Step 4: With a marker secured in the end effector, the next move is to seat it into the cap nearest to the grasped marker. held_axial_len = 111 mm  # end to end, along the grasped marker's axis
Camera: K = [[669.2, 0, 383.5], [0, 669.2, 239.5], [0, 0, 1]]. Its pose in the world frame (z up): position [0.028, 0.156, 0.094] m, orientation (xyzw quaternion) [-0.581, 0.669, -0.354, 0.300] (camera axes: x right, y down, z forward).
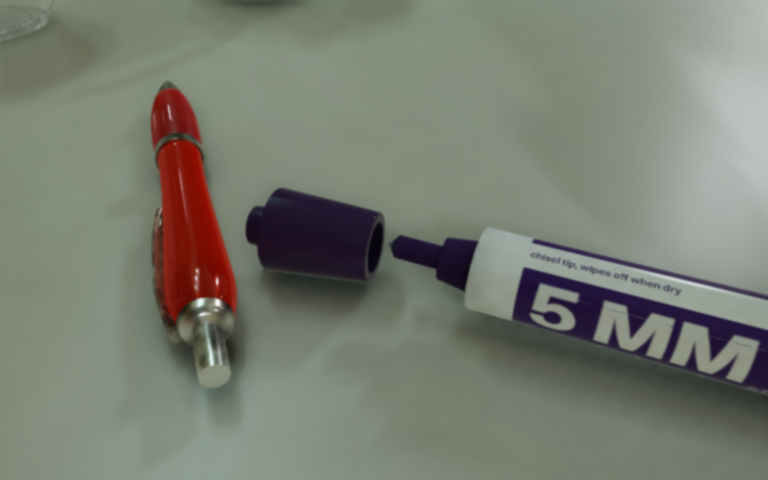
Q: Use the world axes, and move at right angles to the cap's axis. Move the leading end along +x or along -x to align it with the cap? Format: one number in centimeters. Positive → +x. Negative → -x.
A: 0.19

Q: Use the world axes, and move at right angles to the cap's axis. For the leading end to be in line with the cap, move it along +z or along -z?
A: -z

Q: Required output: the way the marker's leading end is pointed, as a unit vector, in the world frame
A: [0.50, 0.86, 0.03]

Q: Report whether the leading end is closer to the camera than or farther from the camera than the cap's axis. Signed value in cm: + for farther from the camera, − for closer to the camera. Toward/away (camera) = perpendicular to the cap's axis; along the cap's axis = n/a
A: -0.36

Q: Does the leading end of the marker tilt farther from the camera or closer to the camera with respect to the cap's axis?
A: farther

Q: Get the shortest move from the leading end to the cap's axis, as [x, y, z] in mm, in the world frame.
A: [1.9, -0.9, -3.2]

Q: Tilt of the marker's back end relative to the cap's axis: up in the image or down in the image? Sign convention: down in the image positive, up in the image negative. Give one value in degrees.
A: 4

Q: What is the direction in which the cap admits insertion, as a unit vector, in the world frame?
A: [0.42, 0.91, 0.01]
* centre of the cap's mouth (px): (375, 247)
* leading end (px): (388, 244)
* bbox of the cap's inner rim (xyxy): [367, 222, 382, 273]
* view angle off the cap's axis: 76°
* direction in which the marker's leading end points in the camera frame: [-0.93, -0.25, 0.29]
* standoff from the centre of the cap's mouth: 0.36 cm
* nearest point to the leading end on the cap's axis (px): (391, 250)
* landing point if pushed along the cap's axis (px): (372, 241)
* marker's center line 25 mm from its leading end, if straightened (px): (507, 266)
